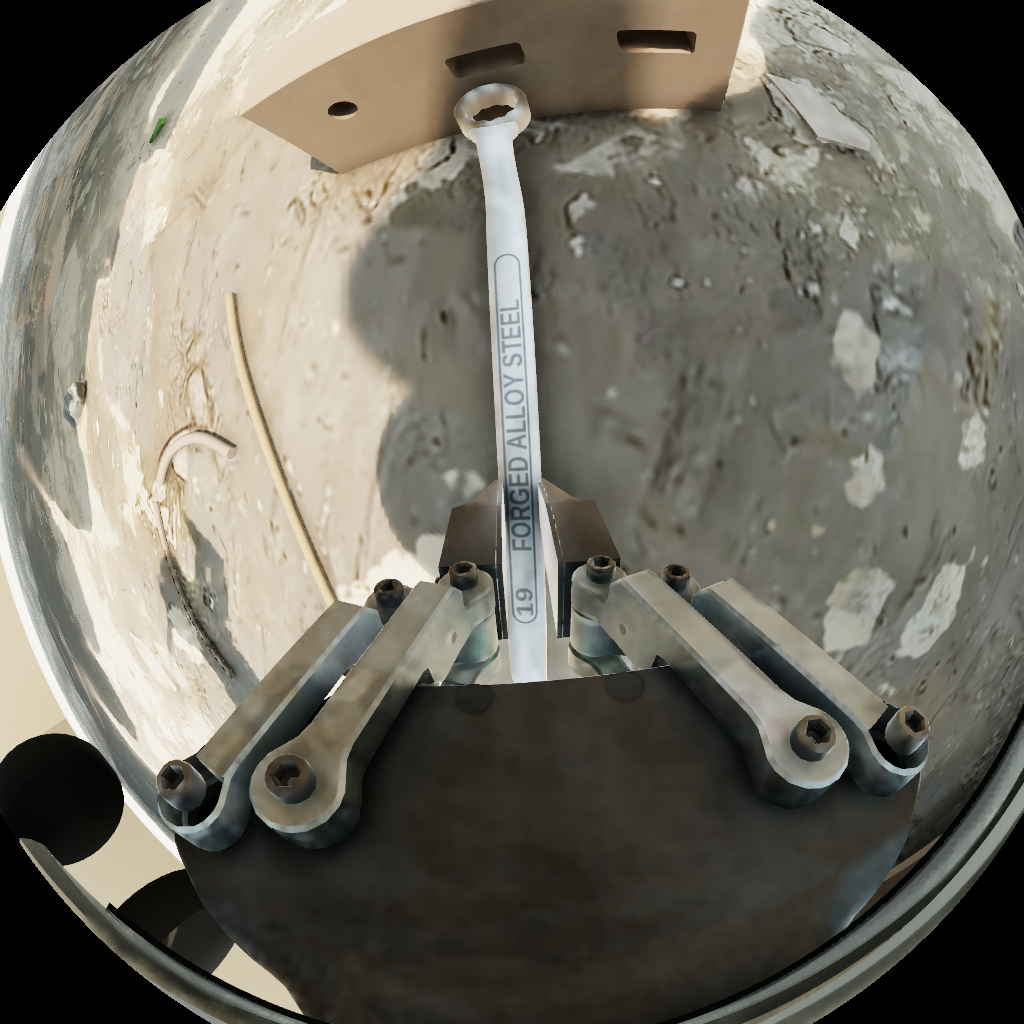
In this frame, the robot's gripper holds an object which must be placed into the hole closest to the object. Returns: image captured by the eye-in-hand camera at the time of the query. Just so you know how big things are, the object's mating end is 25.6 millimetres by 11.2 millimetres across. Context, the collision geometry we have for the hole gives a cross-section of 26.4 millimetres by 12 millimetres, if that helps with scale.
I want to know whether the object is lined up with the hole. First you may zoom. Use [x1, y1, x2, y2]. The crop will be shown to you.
[310, 0, 590, 280]
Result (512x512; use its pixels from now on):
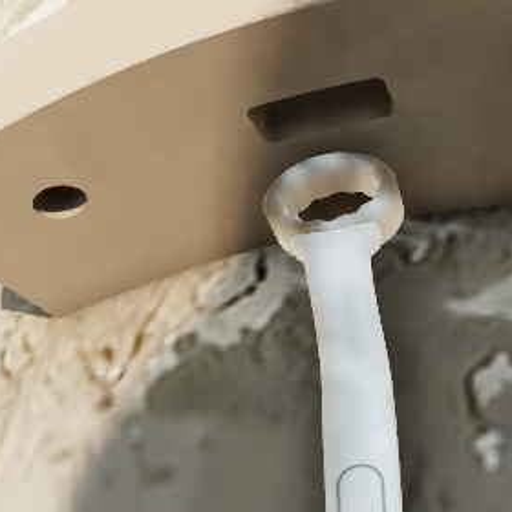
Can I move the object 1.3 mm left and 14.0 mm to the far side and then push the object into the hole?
No. That move goes the wrong way. Swing the object's tail end 4 degrees to the far side, pivoting on its leading end. Twist it 5 degrees counterclockwise, as seen from its tail end. Move the object 1.3 mm left and 14.0 mm to the near side. Then push it straight in.
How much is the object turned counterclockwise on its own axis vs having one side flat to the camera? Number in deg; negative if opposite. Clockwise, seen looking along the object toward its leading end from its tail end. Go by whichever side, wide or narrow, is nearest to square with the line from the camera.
11
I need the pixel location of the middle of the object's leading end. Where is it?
(332, 168)
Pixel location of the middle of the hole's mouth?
(321, 110)
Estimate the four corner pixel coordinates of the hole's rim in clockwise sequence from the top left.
(243, 110), (382, 76), (398, 114), (267, 144)
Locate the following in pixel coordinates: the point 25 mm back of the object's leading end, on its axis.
(336, 245)
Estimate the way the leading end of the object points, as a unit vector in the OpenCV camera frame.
[-0.05, -0.98, -0.17]
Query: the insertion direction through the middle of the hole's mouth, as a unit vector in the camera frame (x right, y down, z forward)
[-0.06, -0.97, -0.24]
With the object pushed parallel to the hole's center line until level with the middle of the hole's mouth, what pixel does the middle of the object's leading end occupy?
(331, 153)
